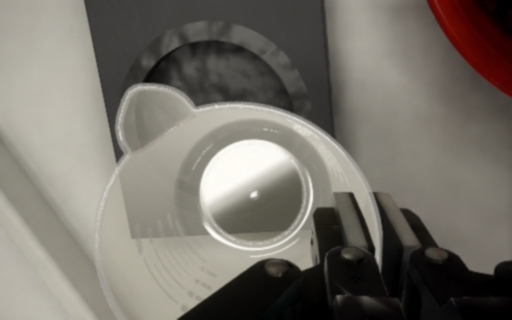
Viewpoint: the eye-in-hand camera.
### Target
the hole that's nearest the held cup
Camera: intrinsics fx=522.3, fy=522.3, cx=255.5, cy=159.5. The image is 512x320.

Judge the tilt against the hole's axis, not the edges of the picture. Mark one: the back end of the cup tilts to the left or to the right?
right

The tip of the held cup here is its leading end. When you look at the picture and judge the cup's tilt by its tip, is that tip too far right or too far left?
The tip is too far left.

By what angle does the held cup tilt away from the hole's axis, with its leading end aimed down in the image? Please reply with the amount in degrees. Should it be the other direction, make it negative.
9.7

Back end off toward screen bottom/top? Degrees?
Toward screen top, 9.7°

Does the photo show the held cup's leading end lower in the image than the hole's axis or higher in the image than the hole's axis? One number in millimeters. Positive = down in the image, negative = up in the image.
29.8

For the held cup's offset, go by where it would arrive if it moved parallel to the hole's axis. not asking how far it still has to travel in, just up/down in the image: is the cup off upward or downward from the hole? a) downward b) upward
a
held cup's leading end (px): (254, 194)
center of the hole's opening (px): (213, 123)
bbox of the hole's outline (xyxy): [135, 40, 294, 200]
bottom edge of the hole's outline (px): (214, 200)
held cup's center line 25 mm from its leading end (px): (250, 205)
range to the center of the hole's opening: 23.5 cm
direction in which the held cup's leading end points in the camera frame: [0.06, -0.11, 0.99]
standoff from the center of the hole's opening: 7.1 mm
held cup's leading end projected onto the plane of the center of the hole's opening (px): (256, 188)
